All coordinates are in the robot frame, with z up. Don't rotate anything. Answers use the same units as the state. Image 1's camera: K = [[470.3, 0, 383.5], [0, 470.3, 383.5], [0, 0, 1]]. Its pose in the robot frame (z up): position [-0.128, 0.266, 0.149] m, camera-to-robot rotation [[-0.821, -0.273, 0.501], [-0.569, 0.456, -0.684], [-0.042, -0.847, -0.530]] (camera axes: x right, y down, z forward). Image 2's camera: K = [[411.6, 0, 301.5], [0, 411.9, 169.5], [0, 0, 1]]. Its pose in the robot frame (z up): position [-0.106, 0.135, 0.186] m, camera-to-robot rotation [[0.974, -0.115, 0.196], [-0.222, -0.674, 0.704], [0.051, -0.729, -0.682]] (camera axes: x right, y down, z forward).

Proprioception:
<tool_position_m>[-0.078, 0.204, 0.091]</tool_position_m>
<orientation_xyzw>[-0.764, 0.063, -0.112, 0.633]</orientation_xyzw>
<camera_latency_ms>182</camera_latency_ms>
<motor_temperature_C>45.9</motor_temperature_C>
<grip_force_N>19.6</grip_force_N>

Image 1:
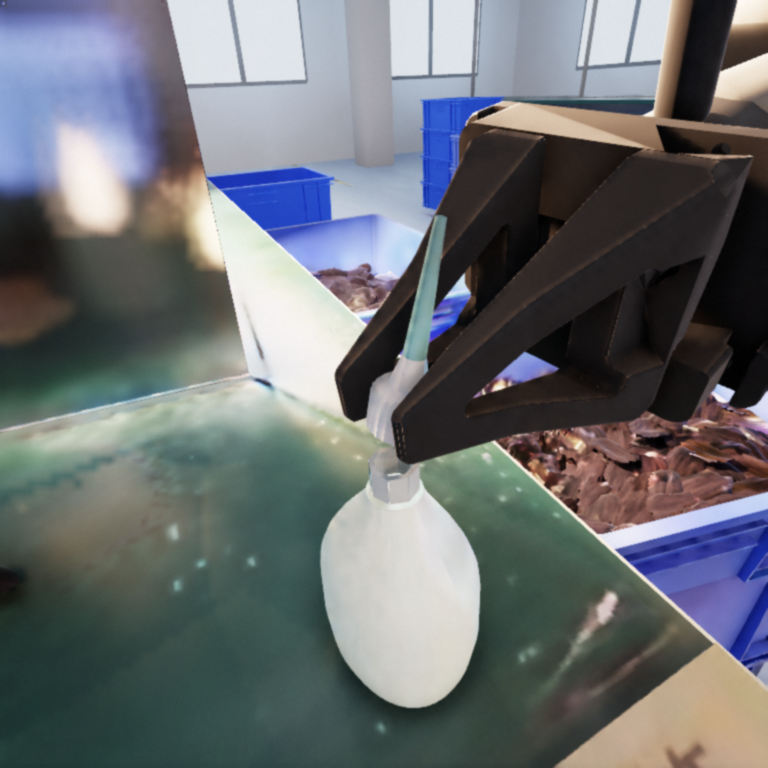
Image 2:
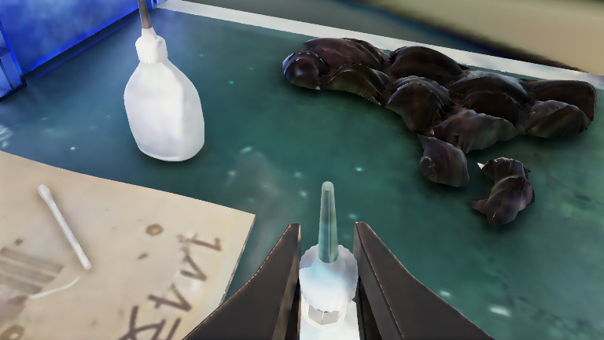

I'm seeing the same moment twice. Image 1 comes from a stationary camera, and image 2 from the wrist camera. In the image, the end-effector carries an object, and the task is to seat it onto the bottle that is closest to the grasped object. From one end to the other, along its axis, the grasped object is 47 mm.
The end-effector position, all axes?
[-0.078, 0.204, 0.091]
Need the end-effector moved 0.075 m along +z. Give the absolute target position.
[-0.078, 0.204, 0.166]
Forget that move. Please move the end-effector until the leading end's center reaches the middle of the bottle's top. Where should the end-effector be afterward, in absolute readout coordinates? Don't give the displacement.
[-0.077, 0.206, 0.081]
